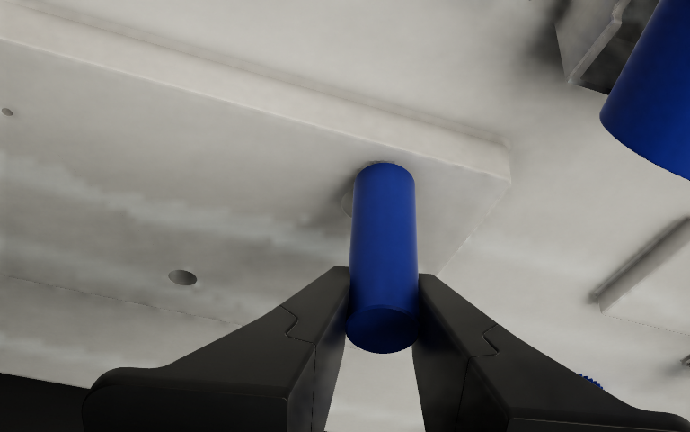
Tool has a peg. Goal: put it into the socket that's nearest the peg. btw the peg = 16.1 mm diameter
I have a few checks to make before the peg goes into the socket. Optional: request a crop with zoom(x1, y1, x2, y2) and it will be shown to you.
zoom(170, 52, 550, 432)
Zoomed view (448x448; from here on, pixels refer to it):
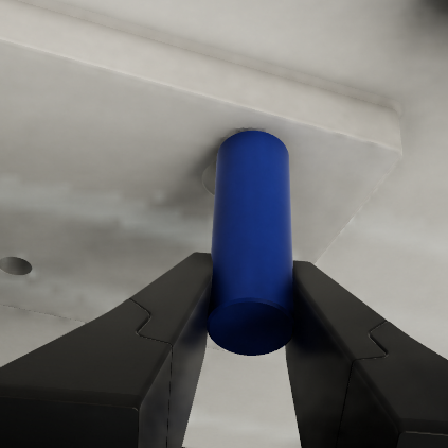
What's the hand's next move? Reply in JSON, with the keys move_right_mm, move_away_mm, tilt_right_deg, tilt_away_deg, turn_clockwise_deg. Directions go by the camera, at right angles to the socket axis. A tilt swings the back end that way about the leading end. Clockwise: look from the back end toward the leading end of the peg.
{"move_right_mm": -3.1, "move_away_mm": 10.9, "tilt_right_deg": 0, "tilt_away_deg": 10, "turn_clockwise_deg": 0}
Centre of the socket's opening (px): (238,180)
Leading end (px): (252,157)
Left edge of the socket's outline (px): (202,179)
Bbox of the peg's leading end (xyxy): [217, 128, 289, 184]
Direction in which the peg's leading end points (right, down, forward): [0.05, -0.66, 0.75]
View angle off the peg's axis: 39°
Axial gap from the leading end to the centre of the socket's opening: 2.3 mm
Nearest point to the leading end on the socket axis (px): (238,187)
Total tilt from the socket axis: 10°
